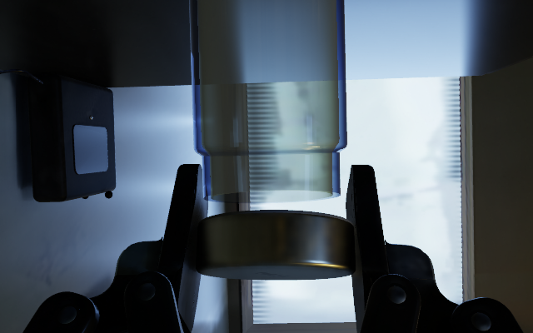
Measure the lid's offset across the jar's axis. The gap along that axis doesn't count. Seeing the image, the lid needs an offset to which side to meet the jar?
The left

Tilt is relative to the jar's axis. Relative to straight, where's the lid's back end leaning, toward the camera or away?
It's leaning toward the camera.

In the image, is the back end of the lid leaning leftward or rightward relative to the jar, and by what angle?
Leftward, 1.7°
